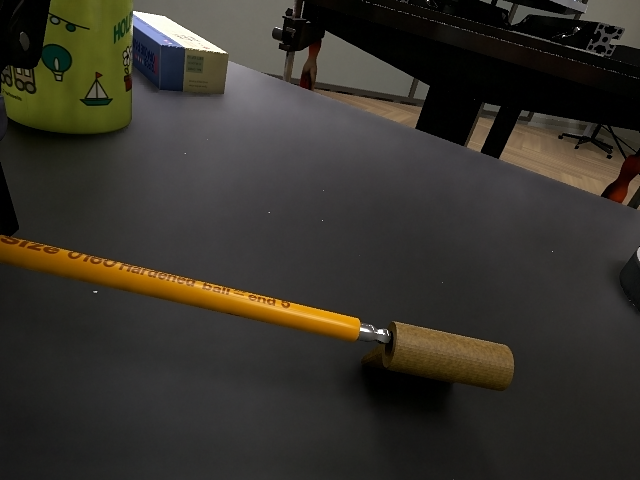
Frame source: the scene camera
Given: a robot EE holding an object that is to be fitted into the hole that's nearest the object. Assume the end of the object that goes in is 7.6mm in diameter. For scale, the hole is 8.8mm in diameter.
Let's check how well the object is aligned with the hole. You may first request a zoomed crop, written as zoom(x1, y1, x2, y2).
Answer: zoom(310, 280, 420, 390)
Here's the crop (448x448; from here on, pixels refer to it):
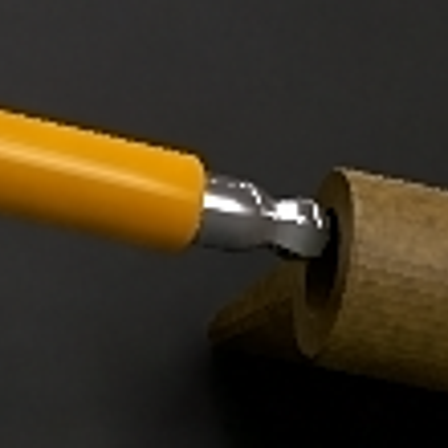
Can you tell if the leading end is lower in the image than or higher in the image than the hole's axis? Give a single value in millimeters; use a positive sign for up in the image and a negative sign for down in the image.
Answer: 2.0
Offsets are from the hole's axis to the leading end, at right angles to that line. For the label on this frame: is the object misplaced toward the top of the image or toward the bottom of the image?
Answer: Top
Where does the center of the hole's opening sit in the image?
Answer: (322, 261)
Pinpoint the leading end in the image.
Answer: (321, 235)
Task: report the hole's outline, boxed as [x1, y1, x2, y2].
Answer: [305, 207, 340, 316]
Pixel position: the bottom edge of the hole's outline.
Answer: (313, 316)
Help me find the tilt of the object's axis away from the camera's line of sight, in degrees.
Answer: 69
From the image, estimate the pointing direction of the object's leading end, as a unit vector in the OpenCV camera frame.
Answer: [0.95, 0.25, 0.17]
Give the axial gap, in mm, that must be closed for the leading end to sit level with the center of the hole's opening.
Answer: 1.0 mm
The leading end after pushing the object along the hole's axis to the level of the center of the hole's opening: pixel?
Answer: (334, 238)
